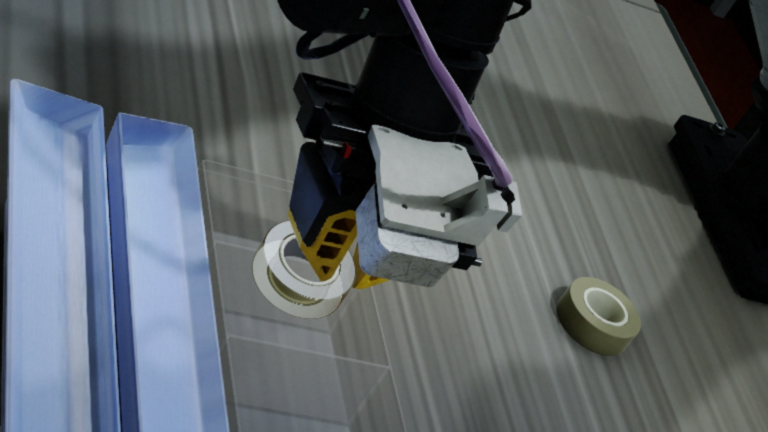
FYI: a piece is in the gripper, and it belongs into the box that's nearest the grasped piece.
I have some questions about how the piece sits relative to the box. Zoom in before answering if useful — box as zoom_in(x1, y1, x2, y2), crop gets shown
zoom_in(120, 102, 450, 432)
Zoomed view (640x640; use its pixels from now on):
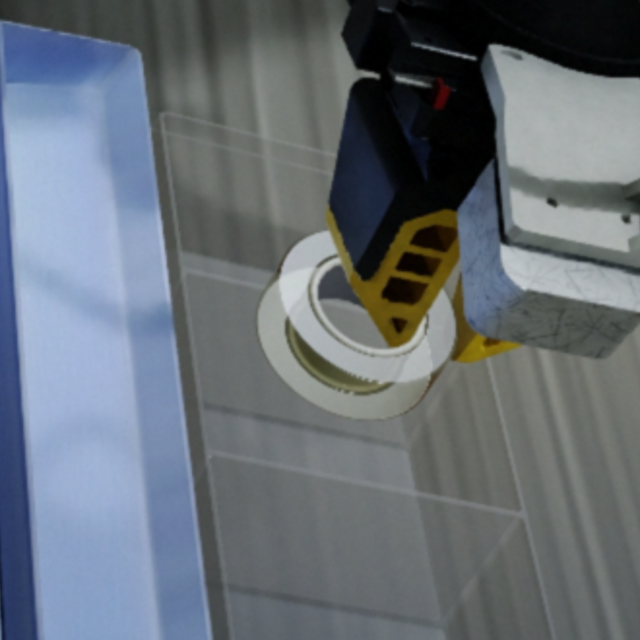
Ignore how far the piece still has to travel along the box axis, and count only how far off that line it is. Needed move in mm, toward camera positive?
7.6 mm
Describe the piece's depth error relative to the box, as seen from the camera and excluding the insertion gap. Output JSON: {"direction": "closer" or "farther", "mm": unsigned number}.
{"direction": "farther", "mm": 7.6}
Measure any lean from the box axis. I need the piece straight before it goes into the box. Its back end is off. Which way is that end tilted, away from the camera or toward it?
Toward the camera.
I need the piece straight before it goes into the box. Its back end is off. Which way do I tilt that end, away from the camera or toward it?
Away from the camera.
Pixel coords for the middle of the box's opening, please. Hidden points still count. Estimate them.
(352, 391)
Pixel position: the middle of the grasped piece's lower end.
(344, 342)
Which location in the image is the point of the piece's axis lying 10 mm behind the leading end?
(358, 320)
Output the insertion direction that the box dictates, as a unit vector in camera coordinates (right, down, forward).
[-0.44, 0.70, 0.56]
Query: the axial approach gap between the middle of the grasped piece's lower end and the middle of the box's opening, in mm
7.5 mm
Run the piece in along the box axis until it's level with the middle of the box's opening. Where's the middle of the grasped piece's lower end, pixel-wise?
(333, 360)
